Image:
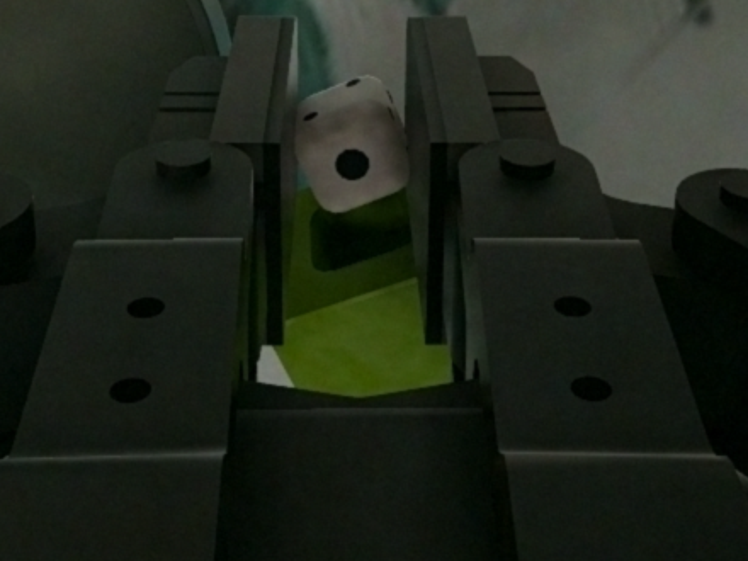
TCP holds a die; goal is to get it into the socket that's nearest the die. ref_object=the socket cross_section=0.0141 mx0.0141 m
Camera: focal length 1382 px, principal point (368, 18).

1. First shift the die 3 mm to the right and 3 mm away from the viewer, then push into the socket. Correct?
No. That move goes the wrong way. Tilt the die's back end 10° toward the viewer, pivoting on its leading end. Shift the die 3 mm to the left and 3 mm away from the viewer. Then push it straight in.
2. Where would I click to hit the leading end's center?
(371, 186)
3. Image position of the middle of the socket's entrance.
(363, 224)
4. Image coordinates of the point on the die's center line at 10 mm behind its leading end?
(339, 115)
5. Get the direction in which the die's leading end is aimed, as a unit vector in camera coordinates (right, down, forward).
[0.39, 0.87, 0.30]
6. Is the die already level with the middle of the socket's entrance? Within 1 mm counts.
no
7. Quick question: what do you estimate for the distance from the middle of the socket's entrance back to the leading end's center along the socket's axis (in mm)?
6
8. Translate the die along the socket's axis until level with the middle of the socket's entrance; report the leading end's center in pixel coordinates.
(390, 226)
